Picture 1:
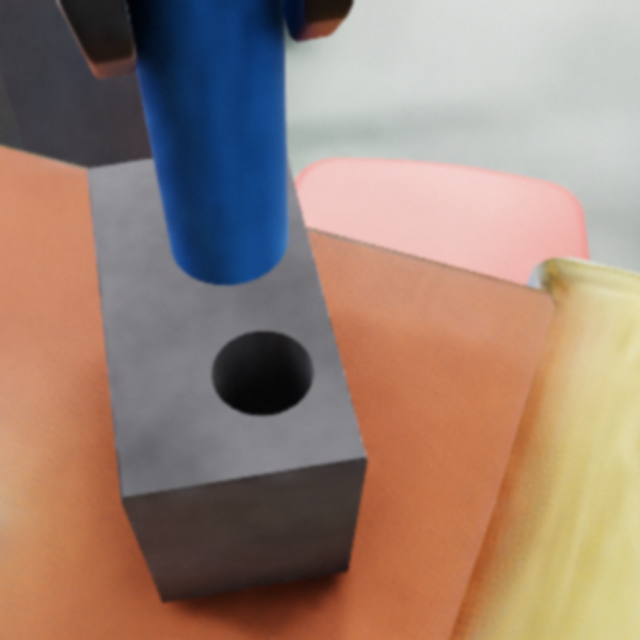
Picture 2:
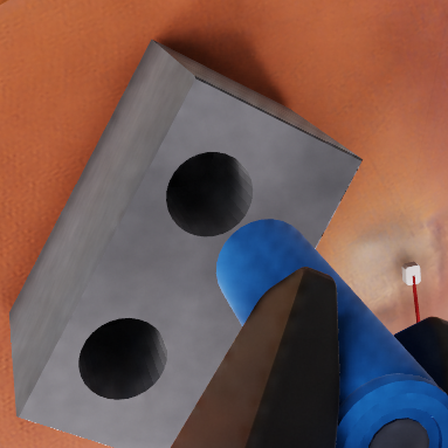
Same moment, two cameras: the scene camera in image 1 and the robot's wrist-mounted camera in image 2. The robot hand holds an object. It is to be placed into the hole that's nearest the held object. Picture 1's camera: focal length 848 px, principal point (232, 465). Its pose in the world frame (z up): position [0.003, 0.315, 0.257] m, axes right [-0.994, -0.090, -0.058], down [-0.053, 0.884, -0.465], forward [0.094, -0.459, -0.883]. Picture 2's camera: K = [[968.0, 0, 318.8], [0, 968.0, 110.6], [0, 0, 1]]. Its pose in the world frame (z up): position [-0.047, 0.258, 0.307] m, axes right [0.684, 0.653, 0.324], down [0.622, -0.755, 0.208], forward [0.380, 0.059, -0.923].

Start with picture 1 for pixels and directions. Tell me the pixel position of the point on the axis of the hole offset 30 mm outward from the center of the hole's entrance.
(255, 226)
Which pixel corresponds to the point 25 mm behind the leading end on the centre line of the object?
(210, 58)
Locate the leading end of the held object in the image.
(229, 244)
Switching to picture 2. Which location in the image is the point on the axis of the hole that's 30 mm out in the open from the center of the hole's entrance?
(256, 256)
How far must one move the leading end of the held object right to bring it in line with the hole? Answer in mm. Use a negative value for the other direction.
-1.9
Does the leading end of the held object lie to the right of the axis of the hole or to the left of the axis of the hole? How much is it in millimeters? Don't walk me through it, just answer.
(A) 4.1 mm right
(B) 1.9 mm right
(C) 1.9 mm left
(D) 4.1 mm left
B
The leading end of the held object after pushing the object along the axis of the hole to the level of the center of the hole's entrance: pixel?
(221, 209)
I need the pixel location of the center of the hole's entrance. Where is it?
(210, 194)
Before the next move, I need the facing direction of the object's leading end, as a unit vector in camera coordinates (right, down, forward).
[-0.33, -0.23, 0.92]
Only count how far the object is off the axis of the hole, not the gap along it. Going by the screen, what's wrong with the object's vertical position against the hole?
It's low
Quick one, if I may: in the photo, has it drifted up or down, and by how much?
Down, 2.8 mm
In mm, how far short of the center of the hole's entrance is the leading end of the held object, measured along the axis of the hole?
26.0 mm
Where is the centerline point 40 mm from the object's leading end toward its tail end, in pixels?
(362, 399)
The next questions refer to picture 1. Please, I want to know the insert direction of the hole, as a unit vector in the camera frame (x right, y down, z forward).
[0.06, 0.47, 0.88]
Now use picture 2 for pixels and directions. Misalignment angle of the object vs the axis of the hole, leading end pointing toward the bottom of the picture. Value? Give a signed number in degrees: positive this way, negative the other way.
-1
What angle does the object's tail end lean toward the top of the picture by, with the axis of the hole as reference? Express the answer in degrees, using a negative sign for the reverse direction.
-1
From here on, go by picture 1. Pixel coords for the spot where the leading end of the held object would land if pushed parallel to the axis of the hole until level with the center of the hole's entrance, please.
(240, 367)
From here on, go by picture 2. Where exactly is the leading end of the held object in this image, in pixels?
(262, 263)
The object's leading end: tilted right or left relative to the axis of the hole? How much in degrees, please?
0 degrees
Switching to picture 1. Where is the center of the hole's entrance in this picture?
(262, 372)
